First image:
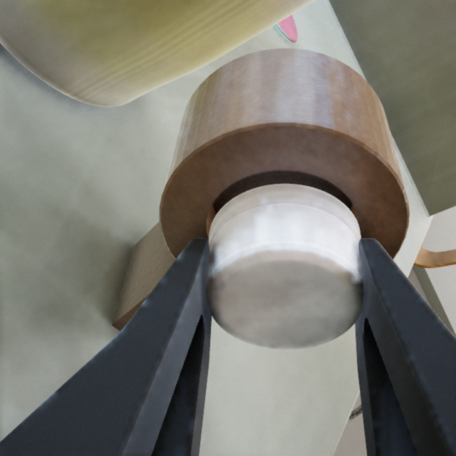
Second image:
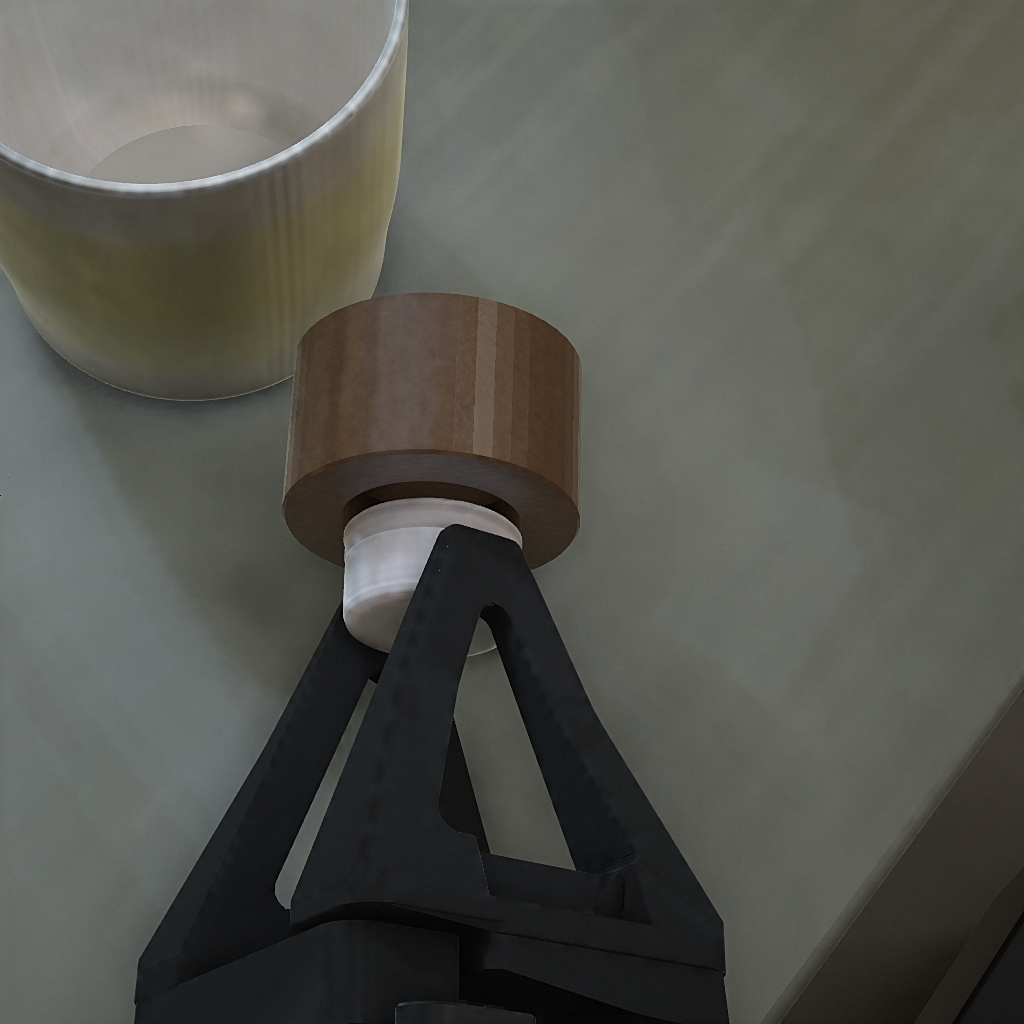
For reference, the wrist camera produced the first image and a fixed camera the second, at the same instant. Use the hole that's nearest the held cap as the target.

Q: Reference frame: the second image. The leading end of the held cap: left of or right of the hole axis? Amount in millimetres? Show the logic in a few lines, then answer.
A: Leading end at (433, 537), hole at (431, 523)
Gap along the axis ≈ 2.9 mm
Pushed straight in, it lands at (433, 522)
Its miss has a component of 2.8 px right
Scale that way ≈ 5.67 px/mm
Offset = 2.8 / 5.67 = 0.5 mm
Final answer: 0.5 mm right
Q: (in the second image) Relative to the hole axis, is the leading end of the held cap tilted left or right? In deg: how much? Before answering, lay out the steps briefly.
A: Leading end at (433, 537)
10 mm back along its center line: (430, 589)
If it were straight, that would be at (430, 589)
The difference has a component of 0.0 px left
At about 5.76 px/mm, that's 0.0 / 5.76 = 0.0 mm
Its tail end leans asin(0.0 / 10) = 0° that way
Final answer: 0°
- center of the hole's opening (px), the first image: (281, 230)
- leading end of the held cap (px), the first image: (283, 241)
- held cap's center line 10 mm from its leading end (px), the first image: (284, 276)
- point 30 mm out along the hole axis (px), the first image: (280, 350)
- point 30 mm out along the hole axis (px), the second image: (423, 681)
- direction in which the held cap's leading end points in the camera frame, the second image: [0.03, -0.89, 0.45]
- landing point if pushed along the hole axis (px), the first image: (283, 231)
